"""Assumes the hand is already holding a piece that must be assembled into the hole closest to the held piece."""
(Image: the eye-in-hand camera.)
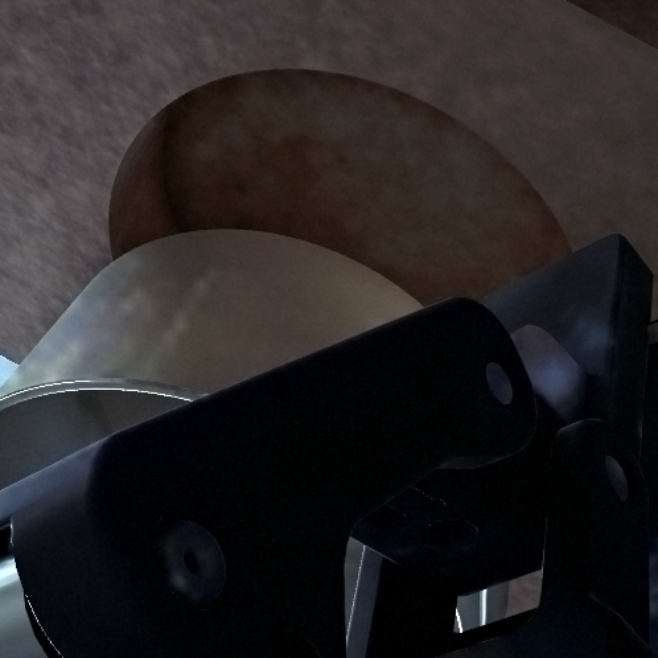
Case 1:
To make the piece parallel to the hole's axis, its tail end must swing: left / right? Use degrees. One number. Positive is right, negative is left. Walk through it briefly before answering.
Leading end at (275, 411)
10 mm back along its center line: (257, 449)
If it were straight, that would be at (254, 449)
The difference has a component of 3.0 px right
At about 5.9 px/mm, that's 3.0 / 5.9 = 0.5 mm
Its tail end leans asin(0.5 / 10) = 3° that way, so its leading end points left
=> -3
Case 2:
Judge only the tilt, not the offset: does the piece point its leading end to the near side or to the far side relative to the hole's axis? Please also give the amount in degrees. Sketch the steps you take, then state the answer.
If it were straight, the piece would be seen about 48° from end-on
It's seen about 46° from end-on
Its tail end leans 48 - 46 = 2° to the near side, so its leading end points to the far side
=> 2° to the far side
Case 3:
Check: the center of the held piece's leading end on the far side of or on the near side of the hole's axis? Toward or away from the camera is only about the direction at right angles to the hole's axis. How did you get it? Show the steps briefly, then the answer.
Leading end at (275, 411), hole at (336, 293)
Gap along the axis ≈ 7.9 mm
Pushed straight in, it lands at (291, 382)
Its miss has a component of 99.4 px to the far side
Scale that way ≈ 4.12 px/mm
Offset = 99.4 / 4.12 = 24.1 mm
=> far side
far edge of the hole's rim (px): (258, 437)
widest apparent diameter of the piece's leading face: 449 px
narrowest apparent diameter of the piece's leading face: 315 px
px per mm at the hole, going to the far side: 4.4
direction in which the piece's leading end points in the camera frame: [0.30, -0.63, 0.72]
